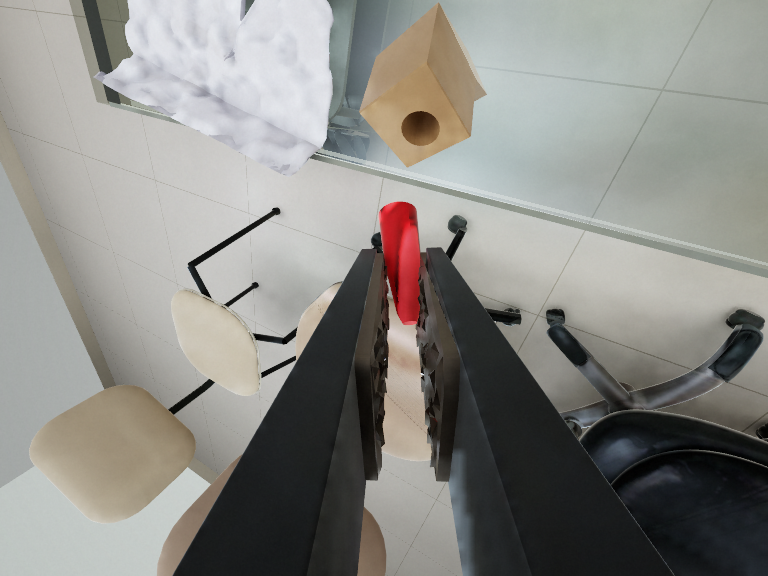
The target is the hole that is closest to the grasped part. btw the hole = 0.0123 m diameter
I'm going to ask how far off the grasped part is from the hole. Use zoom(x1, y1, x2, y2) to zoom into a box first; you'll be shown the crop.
zoom(230, 20, 550, 340)
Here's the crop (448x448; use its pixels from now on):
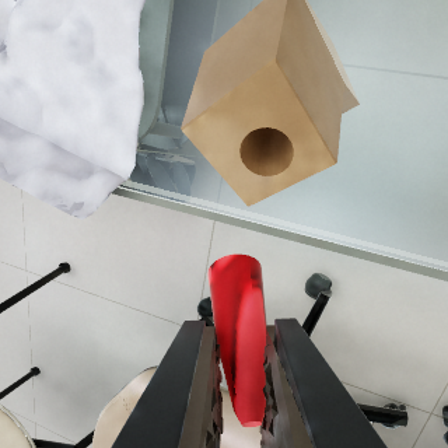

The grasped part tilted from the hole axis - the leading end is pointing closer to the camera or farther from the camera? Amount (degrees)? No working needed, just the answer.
2 degrees farther

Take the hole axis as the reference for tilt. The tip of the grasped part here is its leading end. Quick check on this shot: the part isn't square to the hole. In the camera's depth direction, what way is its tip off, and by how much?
Away from the camera, 2°

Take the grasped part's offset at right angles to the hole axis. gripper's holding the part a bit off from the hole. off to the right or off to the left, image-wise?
to the left

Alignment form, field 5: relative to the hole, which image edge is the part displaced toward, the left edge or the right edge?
Left edge

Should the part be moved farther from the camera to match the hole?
No

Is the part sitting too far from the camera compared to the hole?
Yes

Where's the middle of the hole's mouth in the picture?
(266, 153)

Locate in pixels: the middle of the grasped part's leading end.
(234, 272)

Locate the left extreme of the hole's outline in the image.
(239, 148)

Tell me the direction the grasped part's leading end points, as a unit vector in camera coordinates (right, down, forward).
[-0.07, -0.91, 0.40]

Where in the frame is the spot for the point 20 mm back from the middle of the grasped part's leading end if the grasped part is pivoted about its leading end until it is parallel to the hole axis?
(217, 360)

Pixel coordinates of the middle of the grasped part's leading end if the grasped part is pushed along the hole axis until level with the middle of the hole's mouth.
(256, 159)
